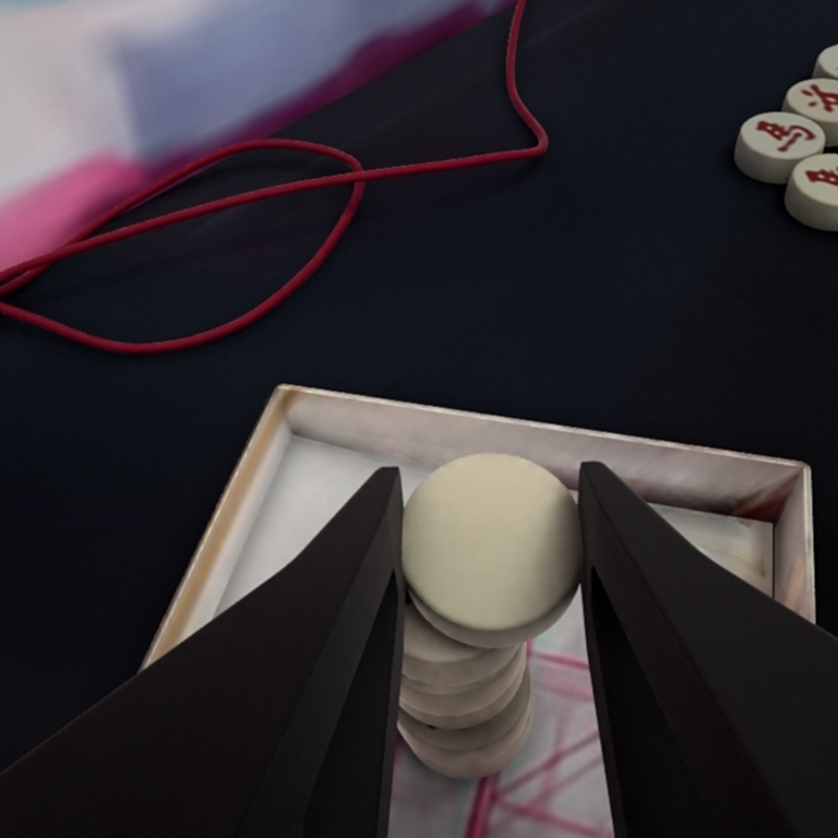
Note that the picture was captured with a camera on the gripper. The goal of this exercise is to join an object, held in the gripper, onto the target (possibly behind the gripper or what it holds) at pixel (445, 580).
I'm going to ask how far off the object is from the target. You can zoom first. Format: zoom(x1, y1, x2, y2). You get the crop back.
zoom(240, 400, 660, 820)
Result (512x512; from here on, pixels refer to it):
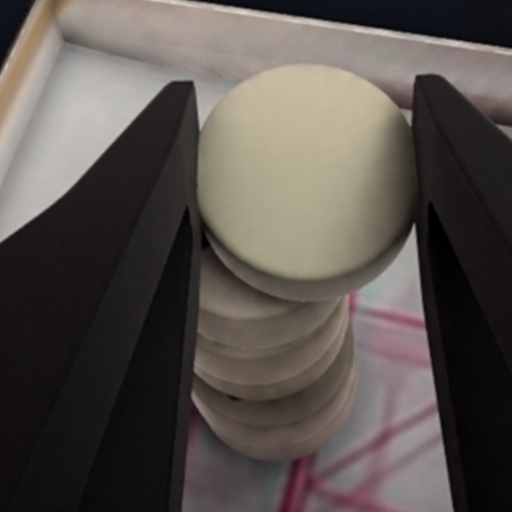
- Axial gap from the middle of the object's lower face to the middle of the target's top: 6 mm
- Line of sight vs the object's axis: 19°
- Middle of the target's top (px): (250, 219)
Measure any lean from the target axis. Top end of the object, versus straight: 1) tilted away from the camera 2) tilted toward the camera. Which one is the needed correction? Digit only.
1
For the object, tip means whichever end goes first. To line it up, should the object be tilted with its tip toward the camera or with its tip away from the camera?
Tilt it 10° with its tip toward the camera.
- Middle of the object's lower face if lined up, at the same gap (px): (247, 196)
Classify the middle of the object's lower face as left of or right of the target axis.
Right
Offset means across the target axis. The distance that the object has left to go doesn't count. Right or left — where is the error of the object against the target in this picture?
Right
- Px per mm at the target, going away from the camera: 7.1
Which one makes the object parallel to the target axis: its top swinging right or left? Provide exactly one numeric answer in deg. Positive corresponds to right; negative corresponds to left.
1
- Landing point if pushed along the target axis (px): (306, 218)
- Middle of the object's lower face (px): (306, 195)
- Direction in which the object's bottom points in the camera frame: [0.08, 0.48, 0.87]
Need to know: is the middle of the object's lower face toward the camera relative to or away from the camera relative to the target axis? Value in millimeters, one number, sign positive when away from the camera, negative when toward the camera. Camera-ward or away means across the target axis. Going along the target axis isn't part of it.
0
